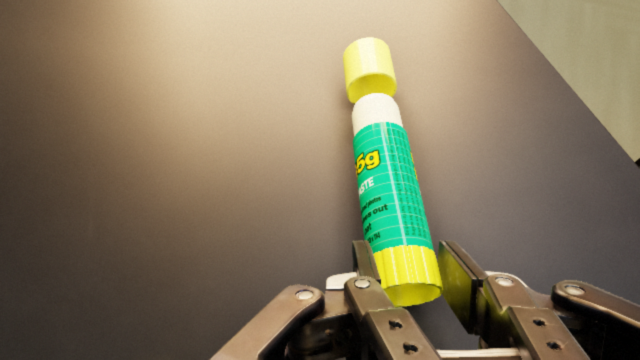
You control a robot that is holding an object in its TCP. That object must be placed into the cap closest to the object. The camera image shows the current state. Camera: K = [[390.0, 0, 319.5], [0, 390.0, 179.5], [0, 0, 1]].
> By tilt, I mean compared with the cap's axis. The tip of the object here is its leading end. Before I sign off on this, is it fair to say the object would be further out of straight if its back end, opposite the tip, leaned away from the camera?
No

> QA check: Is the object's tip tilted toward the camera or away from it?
The tip is tilted 5° away from the camera.

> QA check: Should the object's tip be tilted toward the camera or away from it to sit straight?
The tip should be tilted 5° toward the camera.
